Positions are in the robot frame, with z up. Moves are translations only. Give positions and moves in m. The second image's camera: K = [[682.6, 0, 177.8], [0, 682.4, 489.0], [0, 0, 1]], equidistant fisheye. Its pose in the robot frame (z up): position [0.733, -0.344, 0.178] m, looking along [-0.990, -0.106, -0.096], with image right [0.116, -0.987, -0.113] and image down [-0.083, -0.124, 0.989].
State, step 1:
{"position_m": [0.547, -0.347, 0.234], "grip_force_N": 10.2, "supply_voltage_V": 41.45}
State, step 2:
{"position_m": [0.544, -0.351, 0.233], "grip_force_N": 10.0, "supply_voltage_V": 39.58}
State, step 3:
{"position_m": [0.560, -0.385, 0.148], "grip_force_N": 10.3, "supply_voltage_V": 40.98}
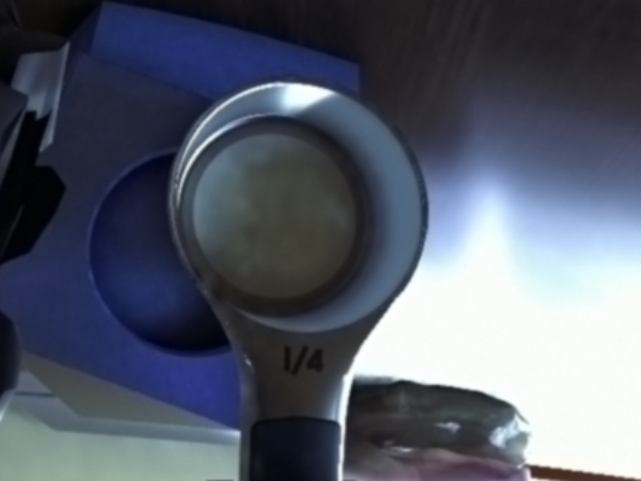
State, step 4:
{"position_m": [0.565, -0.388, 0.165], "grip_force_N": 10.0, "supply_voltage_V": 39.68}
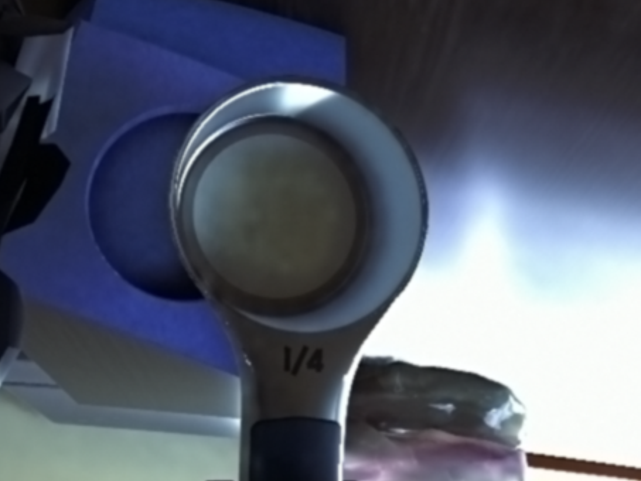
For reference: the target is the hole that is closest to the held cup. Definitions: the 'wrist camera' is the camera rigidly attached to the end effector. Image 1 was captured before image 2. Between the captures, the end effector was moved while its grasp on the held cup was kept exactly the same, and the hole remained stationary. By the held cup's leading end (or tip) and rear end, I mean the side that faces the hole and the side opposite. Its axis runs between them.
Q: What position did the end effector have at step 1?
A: [0.547, -0.347, 0.234]
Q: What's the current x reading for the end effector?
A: 0.565
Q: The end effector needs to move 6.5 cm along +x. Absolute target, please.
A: [0.630, -0.388, 0.165]
